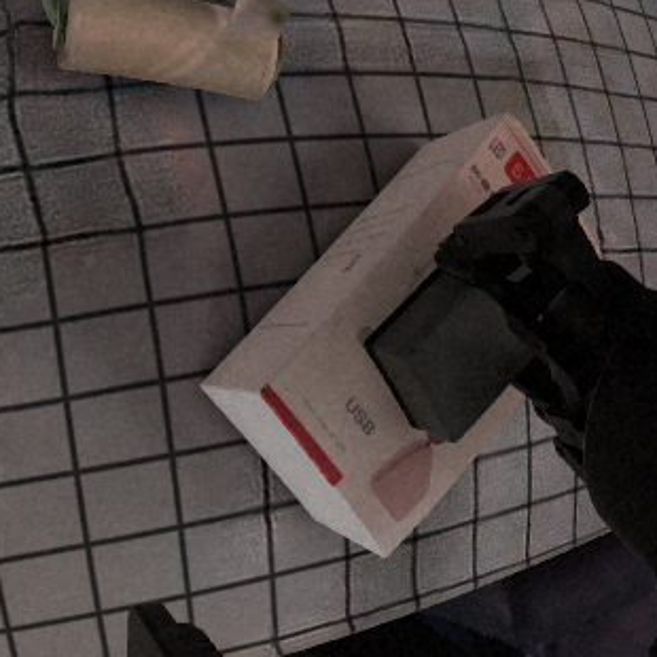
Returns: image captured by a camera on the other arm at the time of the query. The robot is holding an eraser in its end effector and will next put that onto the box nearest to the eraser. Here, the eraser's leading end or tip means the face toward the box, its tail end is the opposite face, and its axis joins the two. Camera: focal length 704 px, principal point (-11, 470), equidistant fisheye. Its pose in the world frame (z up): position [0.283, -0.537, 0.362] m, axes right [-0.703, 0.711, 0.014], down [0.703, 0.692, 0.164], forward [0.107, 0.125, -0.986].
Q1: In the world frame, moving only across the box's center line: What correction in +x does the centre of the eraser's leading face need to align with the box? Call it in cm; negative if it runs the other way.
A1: -0.2
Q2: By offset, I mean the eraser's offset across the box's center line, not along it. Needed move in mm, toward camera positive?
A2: -7 mm
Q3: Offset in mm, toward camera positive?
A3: 7 mm
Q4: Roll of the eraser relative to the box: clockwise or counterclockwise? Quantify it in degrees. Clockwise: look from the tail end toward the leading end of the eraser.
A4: clockwise, 2°
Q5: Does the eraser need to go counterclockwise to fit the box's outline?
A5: Yes
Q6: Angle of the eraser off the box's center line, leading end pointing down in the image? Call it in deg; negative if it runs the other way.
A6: -8
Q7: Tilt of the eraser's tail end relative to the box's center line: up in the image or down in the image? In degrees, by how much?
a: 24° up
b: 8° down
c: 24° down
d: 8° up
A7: b
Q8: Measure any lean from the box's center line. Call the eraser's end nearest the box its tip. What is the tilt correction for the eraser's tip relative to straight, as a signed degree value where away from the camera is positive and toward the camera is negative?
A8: +2°
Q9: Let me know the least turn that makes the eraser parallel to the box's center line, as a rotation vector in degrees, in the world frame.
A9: [7, -3, 0]
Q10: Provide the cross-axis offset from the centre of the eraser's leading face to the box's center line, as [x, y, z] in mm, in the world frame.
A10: [-1.5, 9.5, 0.0]
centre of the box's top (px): (468, 320)
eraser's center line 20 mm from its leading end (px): (496, 310)
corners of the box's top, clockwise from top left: (510, 105), (611, 268), (388, 563), (254, 395)
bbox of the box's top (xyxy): [254, 105, 611, 563]
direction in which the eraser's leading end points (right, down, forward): [-0.06, -0.29, 0.96]
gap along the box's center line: 0.8 cm
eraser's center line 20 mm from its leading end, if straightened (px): (495, 303)
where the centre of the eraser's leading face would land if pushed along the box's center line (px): (456, 305)
